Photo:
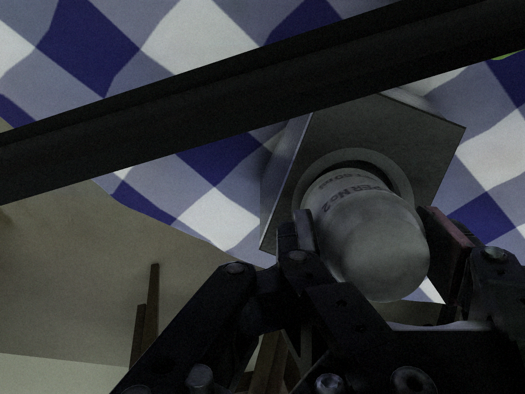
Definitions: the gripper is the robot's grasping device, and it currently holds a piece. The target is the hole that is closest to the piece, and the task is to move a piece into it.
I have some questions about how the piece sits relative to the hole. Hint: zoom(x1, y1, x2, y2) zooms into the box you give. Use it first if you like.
zoom(250, 120, 440, 310)
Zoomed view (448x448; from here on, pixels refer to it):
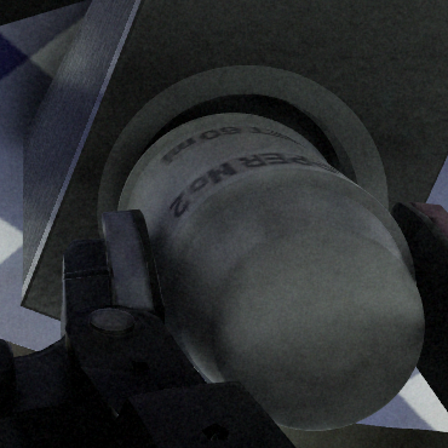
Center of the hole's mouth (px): (242, 210)
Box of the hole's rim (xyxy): [125, 94, 358, 322]
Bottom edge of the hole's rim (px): (238, 323)
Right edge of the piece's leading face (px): (342, 225)
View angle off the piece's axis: 16°
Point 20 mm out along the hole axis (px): (262, 231)
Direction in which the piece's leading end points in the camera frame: [0.02, -0.17, 0.99]
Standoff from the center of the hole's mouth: 1.2 mm
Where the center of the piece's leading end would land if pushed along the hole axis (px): (227, 223)
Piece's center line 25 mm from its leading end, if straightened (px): (253, 253)

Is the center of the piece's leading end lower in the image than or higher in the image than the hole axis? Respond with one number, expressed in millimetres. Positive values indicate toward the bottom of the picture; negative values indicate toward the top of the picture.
2.8

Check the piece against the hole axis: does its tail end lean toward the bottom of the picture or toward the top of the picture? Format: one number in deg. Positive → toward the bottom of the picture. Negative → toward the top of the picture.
0
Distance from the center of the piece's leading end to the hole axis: 3.9 mm
